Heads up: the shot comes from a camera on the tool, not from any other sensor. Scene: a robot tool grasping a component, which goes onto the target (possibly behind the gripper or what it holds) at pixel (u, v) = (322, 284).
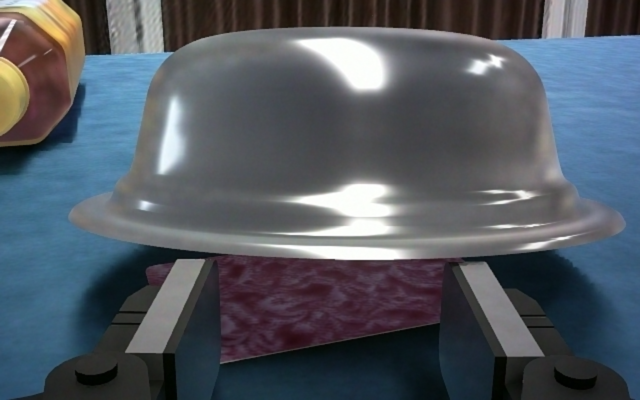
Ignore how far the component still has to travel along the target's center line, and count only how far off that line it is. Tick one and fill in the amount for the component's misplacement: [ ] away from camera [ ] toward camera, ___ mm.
Away from camera, 4.1 mm
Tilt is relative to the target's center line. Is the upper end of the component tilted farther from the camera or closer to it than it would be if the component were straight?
farther
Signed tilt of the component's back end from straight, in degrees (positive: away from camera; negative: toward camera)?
+12°
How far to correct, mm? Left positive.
5.7 mm
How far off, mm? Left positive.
-5.7 mm
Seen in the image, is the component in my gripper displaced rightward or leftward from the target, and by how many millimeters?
Rightward, 5.7 mm
